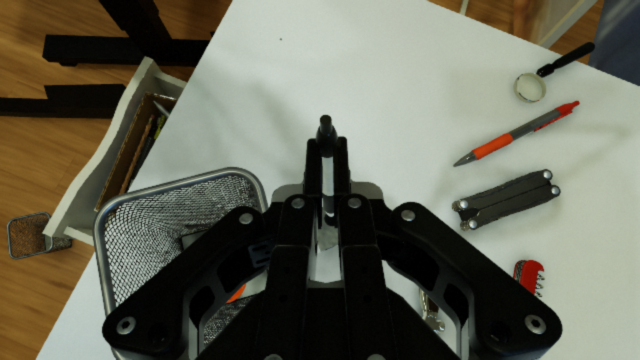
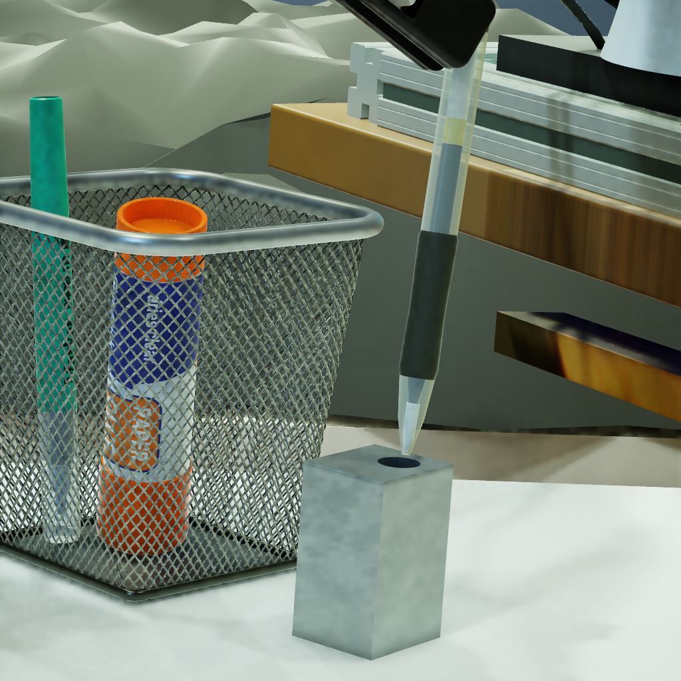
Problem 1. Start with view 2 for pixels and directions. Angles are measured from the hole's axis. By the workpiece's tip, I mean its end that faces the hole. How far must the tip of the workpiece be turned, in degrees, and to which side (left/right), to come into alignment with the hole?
4 degrees, right
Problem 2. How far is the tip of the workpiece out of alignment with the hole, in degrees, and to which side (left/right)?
4 degrees, left
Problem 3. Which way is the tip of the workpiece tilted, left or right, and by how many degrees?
Left, 4 degrees
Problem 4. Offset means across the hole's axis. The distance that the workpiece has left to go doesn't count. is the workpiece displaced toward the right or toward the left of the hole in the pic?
toward the right
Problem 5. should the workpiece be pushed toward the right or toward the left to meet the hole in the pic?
toward the left
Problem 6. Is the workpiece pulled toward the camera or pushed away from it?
pushed
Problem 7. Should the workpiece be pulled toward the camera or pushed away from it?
pulled
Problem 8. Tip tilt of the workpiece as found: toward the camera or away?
As found, the tip is tilted 9° toward the camera.
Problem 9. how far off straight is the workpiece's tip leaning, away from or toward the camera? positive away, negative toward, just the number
-9°
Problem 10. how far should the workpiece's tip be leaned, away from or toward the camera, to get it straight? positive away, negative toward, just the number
+9°
